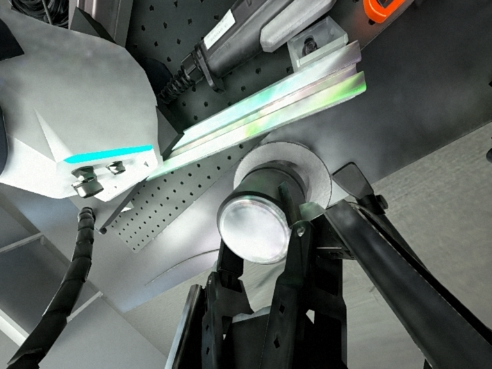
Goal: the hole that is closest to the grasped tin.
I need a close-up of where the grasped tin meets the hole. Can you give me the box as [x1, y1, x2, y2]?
[190, 100, 340, 250]
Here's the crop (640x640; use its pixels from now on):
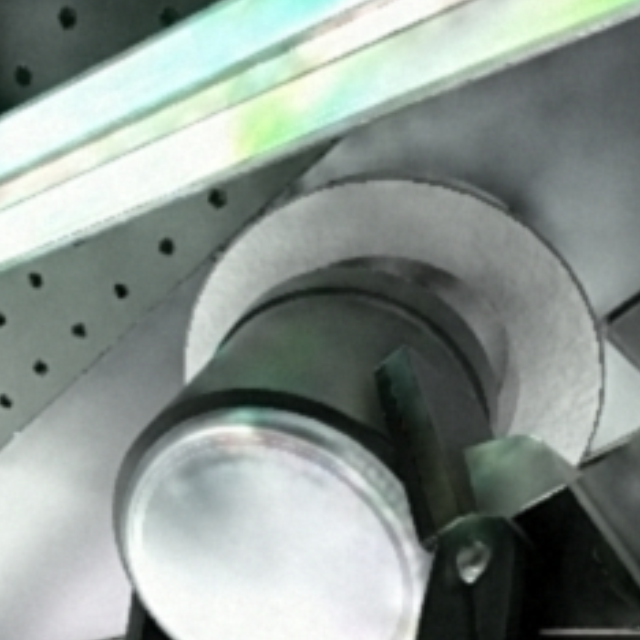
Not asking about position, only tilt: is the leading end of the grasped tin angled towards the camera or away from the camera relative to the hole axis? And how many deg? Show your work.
Leading end at [347, 405]
50 mm back along its center line: [300, 501]
If it were straight, that would be at [318, 503]
The difference has a component of 3.3 px away from the camera
At about 4.37 px/mm, that's 3.3 / 4.37 = 0.8 mm
Its back end leans asin(0.8 / 50) = 1° that way, so its leading end points towards the camera
Answer: 1° towards
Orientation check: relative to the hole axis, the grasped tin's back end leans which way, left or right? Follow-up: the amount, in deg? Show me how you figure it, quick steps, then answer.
Leading end at [347, 405]
50 mm back along its center line: [300, 501]
If it were straight, that would be at [318, 503]
The difference has a component of 17.6 px left
At about 5.17 px/mm, that's 17.6 / 5.17 = 3.4 mm
Its back end leans asin(3.4 / 50) = 4° that way, so its leading end points right
Answer: 4° left
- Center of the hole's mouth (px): [375, 388]
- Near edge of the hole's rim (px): [409, 258]
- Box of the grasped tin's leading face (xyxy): [216, 267, 498, 528]
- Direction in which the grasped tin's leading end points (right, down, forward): [0.34, -0.31, 0.89]
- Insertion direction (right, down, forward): [0.27, -0.32, 0.91]
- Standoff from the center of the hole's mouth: 18.6 mm
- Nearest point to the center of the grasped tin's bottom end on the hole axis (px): [369, 413]
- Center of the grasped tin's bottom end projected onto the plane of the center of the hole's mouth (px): [354, 381]
